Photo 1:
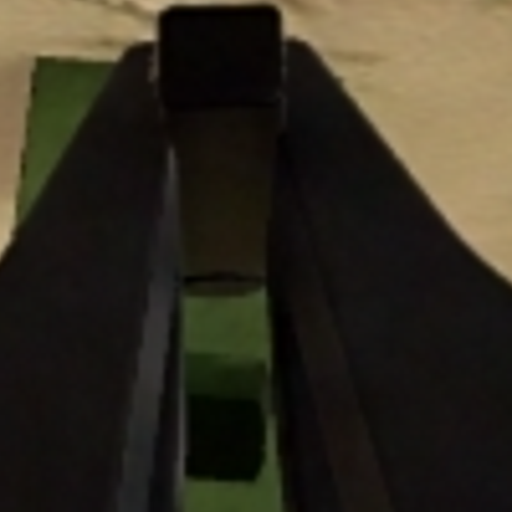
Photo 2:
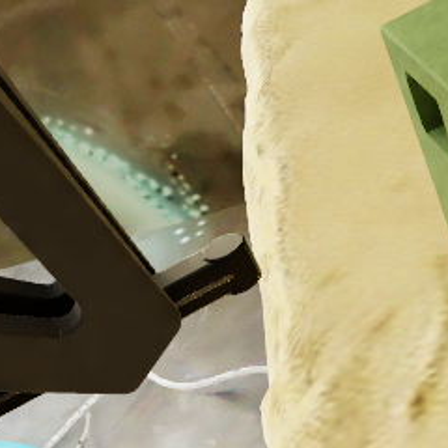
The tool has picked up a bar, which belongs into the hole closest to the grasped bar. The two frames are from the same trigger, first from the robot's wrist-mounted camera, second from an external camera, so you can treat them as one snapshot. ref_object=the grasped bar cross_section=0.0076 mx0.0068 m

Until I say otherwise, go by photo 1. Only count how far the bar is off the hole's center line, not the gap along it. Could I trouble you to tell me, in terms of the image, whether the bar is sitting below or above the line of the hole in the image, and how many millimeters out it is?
Above, 8 mm
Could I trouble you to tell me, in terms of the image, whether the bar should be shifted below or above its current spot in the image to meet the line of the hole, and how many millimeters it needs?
Below, 8 mm
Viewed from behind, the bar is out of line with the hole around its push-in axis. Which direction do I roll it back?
Clockwise
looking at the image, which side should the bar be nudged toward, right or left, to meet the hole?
left
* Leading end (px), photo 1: [226, 256]
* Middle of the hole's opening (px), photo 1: [203, 414]
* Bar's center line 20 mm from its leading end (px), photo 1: [224, 186]
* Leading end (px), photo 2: [252, 251]
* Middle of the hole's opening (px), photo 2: [430, 116]
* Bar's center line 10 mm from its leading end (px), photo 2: [193, 283]
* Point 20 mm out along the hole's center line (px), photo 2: [309, 178]
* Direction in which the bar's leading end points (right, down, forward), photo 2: [0.88, -0.48, 0.07]
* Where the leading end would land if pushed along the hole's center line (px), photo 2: [439, 154]
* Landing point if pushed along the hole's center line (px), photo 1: [227, 331]
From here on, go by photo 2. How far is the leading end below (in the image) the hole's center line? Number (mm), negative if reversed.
6
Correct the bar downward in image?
No
